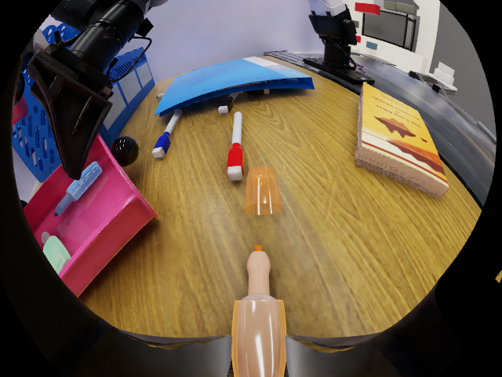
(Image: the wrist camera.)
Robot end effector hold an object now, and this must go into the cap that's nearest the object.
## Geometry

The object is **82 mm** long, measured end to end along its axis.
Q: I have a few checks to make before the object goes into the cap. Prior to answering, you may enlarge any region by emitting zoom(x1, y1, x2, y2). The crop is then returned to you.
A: zoom(170, 160, 330, 320)
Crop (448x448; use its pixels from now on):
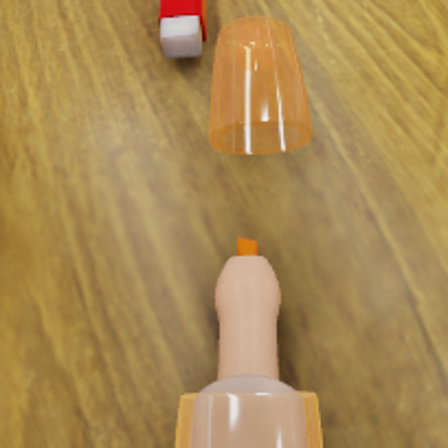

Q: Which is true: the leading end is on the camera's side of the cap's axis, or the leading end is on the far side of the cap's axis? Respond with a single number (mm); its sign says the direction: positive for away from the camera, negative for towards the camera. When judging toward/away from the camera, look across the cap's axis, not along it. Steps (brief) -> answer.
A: Leading end at (246, 237), cap at (260, 138)
Gap along the axis ≈ 26.3 mm
Pushed straight in, it lands at (243, 133)
Its miss has a component of 6.2 px towards the camera
Scale that way ≈ 2.27 px/mm
Offset = 6.2 / 2.27 = 2.7 mm
=> -2.7

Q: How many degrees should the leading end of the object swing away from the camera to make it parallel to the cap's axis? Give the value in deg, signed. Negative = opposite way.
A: -2

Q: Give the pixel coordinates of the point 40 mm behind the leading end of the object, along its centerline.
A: (248, 430)

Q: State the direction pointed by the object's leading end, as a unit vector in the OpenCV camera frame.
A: [0.01, -0.76, 0.66]

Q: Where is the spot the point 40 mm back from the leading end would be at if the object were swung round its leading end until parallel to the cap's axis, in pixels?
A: (252, 430)
